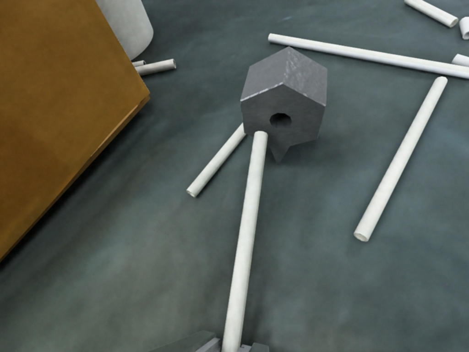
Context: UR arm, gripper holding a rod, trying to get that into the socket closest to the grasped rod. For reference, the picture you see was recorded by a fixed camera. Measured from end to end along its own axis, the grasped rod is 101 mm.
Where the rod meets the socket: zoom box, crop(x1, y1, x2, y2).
crop(200, 90, 330, 220)
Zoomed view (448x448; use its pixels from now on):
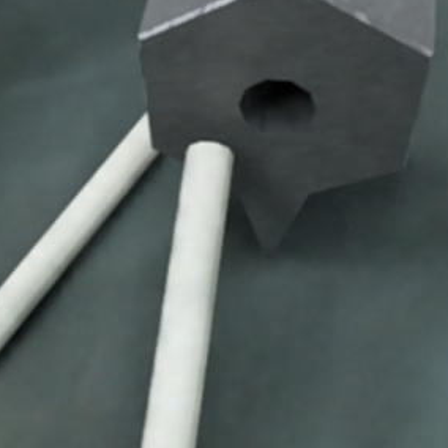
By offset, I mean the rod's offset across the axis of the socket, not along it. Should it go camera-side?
Yes.
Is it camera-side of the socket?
No.
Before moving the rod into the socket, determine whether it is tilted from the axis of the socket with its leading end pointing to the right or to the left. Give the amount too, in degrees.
2° left
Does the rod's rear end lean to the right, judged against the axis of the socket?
yes
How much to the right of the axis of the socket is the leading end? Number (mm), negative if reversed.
-6.5
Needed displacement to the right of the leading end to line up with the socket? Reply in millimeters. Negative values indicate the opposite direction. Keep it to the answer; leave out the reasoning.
6.5
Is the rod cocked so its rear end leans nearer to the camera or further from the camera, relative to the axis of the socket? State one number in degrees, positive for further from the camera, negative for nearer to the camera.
12
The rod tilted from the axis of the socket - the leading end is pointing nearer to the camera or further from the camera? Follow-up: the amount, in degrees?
12° nearer
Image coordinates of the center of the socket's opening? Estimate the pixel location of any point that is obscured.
(276, 107)
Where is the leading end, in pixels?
(209, 153)
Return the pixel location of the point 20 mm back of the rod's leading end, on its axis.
(186, 318)
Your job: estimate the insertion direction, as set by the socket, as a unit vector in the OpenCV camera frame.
[0.20, -0.84, 0.51]
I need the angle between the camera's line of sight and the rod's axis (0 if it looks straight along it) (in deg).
61
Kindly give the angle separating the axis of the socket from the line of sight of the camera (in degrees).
46
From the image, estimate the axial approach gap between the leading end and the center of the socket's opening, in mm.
4.1
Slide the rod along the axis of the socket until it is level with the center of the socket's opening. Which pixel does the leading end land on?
(215, 127)
